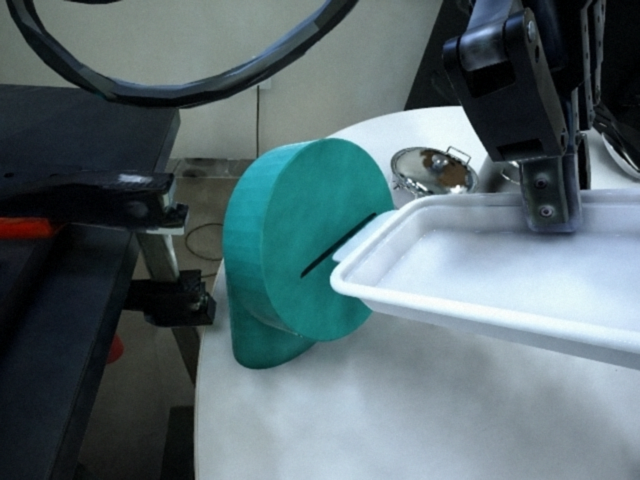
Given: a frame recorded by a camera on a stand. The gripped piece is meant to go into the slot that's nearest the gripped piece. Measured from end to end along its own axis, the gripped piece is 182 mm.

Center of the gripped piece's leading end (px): (356, 234)
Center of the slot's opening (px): (341, 241)
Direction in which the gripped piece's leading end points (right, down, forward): [-0.72, -0.05, 0.70]

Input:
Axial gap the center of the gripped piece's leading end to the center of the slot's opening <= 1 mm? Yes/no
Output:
No
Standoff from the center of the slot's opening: 12 mm
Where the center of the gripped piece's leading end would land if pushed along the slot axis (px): (340, 233)
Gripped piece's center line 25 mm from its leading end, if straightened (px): (393, 237)

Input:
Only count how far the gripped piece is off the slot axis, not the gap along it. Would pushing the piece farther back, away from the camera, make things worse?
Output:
No

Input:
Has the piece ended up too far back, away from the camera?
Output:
No
